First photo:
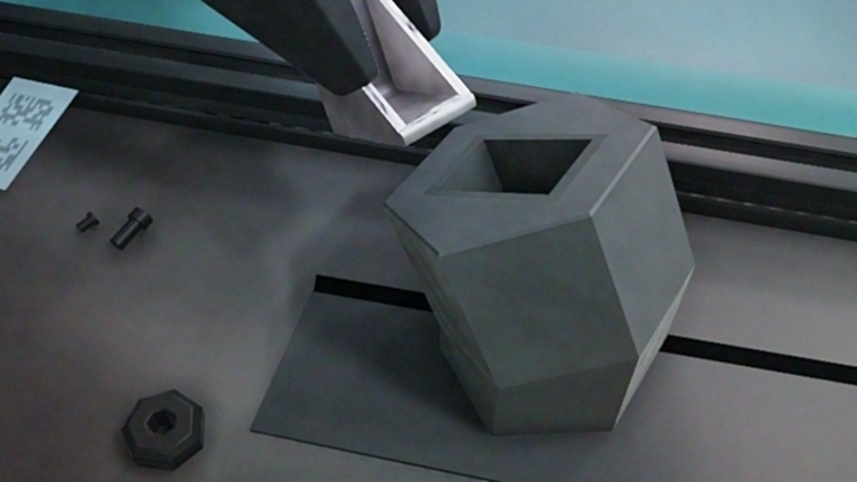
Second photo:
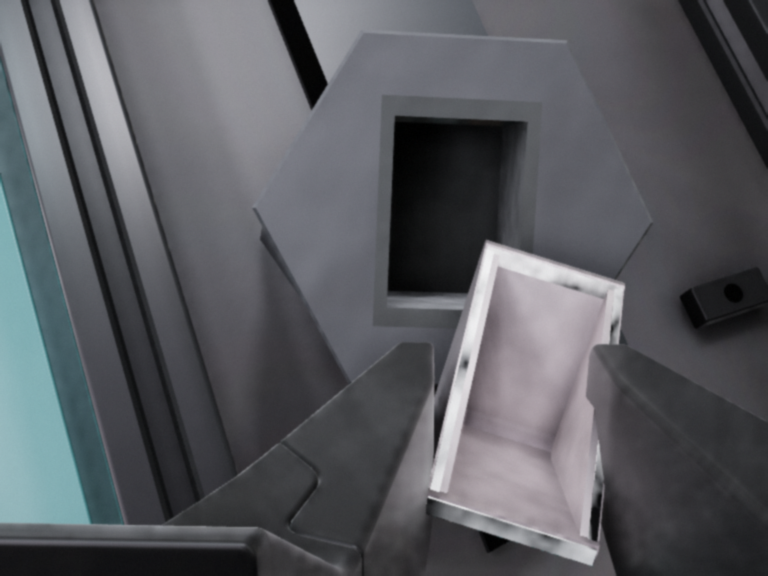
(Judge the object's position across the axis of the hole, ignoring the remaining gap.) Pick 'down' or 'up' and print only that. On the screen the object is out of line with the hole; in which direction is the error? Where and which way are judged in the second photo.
down
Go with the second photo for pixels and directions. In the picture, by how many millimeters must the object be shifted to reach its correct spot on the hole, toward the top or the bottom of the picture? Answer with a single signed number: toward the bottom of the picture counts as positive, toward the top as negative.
-17.9 mm
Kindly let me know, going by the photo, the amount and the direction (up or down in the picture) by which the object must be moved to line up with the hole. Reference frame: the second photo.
Up, 17.9 mm
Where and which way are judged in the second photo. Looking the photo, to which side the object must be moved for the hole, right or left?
Left
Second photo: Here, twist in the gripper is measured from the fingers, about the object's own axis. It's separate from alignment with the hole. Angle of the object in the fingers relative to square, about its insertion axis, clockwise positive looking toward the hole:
+17.1°
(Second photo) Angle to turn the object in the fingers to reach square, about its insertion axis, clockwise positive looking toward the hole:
-17.1°
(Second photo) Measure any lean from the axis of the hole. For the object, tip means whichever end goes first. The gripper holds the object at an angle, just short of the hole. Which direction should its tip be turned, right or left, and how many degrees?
Left, 7.3 degrees
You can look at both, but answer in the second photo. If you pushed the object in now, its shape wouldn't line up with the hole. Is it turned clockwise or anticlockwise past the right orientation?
It's turned clockwise past it.
